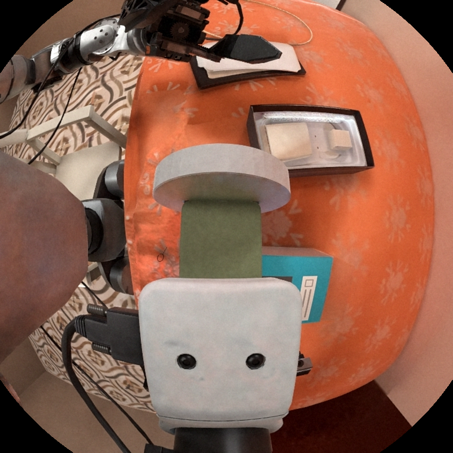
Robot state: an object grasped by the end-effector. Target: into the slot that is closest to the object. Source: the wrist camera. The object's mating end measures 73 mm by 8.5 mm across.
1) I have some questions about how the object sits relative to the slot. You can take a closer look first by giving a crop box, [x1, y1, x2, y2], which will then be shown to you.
[160, 160, 300, 300]
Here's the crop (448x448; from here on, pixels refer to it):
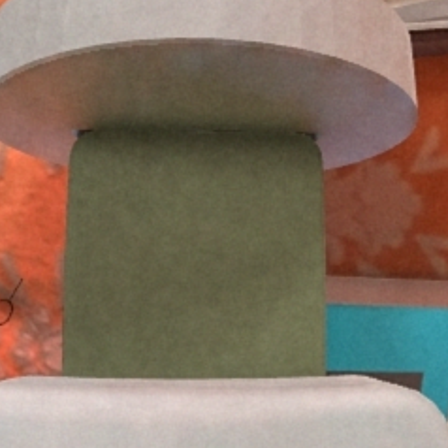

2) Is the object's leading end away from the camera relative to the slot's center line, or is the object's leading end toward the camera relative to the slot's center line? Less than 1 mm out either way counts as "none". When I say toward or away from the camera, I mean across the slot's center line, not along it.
Toward

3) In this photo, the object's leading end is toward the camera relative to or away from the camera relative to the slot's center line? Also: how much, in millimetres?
Toward, 2.8 mm

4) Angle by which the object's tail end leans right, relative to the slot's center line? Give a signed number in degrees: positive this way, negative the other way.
0
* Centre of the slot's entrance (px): [196, 134]
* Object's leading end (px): [196, 132]
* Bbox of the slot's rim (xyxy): [69, 129, 323, 142]
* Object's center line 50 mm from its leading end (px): [194, 307]
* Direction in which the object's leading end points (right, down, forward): [0.01, -0.98, 0.17]
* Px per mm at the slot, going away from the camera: 1.0

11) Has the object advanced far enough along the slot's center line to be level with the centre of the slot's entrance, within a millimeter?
Yes
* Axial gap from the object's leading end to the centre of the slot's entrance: 0.2 mm
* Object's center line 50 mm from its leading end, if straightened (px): [193, 307]
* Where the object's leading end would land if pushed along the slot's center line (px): [196, 131]
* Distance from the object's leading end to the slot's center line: 2.8 mm
